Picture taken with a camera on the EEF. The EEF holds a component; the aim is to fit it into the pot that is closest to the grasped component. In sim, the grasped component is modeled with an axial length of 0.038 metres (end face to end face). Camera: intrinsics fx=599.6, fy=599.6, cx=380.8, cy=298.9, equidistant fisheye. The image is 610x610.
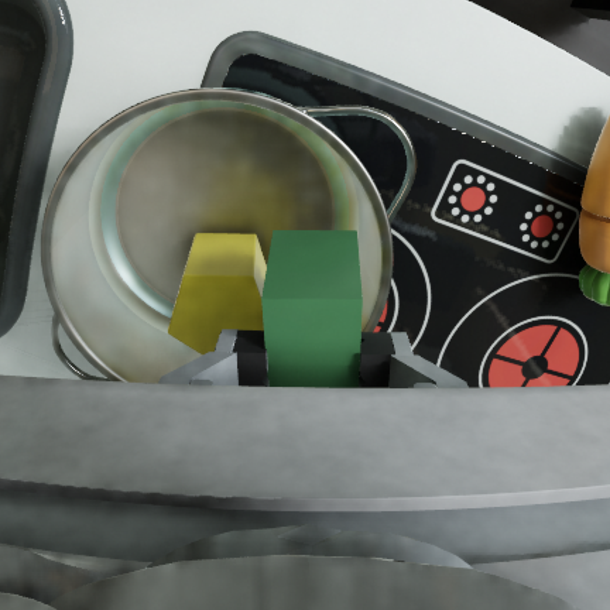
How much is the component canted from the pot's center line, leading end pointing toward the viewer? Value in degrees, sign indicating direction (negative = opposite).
7
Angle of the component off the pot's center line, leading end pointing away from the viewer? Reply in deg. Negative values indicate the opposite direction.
-7
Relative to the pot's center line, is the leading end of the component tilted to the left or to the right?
Right
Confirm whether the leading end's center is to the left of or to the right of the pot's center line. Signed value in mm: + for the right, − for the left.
33.8
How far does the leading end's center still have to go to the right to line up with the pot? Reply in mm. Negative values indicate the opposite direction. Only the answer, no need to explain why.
-33.8
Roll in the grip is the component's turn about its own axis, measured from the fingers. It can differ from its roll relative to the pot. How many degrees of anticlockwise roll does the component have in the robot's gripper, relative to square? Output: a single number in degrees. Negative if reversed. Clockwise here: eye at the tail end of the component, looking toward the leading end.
1
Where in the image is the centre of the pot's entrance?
[212, 273]
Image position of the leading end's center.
[315, 280]
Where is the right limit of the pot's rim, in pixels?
[383, 275]
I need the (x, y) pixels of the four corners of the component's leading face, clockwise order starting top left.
[273, 230], [357, 230], [353, 326], [277, 325]
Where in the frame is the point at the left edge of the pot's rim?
[49, 271]
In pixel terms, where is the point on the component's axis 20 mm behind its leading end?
[313, 316]
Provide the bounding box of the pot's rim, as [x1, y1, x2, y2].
[49, 98, 383, 410]
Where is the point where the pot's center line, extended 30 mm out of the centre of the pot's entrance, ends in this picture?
[204, 318]
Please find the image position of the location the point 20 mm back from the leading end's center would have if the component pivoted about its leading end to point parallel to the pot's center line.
[319, 310]
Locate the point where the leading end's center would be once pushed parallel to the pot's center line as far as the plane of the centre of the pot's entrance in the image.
[314, 274]
